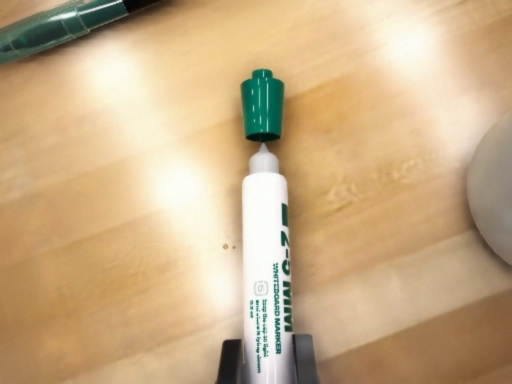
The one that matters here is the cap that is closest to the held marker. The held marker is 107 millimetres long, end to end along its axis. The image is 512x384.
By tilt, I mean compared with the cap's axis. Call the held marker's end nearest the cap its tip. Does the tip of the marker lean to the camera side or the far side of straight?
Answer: It leans to the far side, by 9°.
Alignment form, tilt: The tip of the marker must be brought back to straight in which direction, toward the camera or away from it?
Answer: The tip must be brought back 9° toward the camera.
